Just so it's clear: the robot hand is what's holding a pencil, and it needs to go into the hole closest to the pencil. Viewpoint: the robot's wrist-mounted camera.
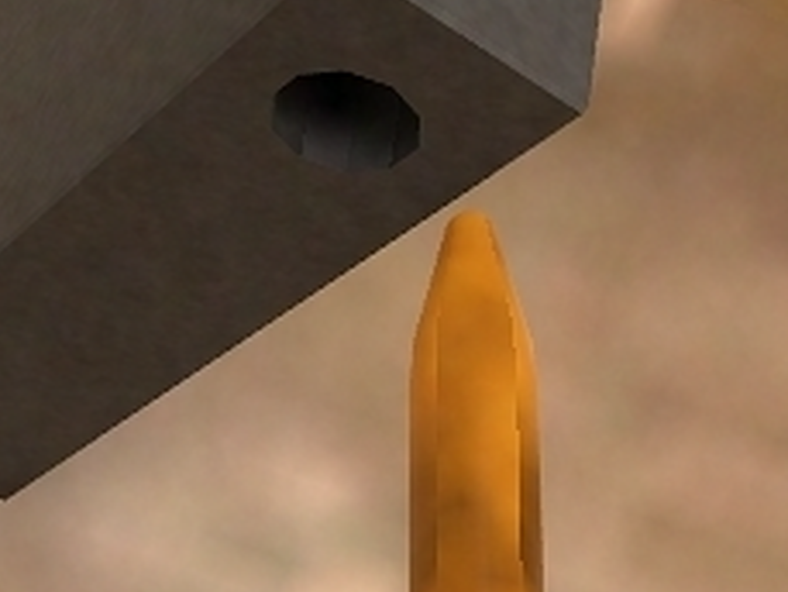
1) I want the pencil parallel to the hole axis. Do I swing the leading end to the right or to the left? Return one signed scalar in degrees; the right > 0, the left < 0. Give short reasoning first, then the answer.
Leading end at (469,217)
20 mm back along its center line: (473,499)
If it were straight, that would be at (428,505)
The difference has a component of 43.2 px to the right
At about 16.89 px/mm, that's 43.2 / 16.89 = 2.6 mm
Its back end leans asin(2.6 / 20) = 7° that way, so its leading end points to the left
Final answer: 7

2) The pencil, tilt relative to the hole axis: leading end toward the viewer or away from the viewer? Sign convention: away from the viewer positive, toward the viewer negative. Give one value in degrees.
4

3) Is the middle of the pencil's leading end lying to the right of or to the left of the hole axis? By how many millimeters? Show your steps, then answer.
Leading end at (469,217), hole at (344,123)
Gap along the axis ≈ 7.4 mm
Pushed straight in, it lands at (483,117)
Its miss has a component of 136.2 px to the right
Scale that way ≈ 15.65 px/mm
Offset = 136.2 / 15.65 = 8.7 mm
Final answer: 8.7 mm right

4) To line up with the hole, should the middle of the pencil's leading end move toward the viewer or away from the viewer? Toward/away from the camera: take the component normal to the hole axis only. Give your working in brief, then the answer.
Leading end at (469,217), hole at (344,123)
Gap along the axis ≈ 7.4 mm
Pushed straight in, it lands at (483,117)
Its miss has a component of 28.0 px toward the viewer
Scale that way ≈ 10.12 px/mm
Offset = 28.0 / 10.12 = 2.8 mm
Final answer: away
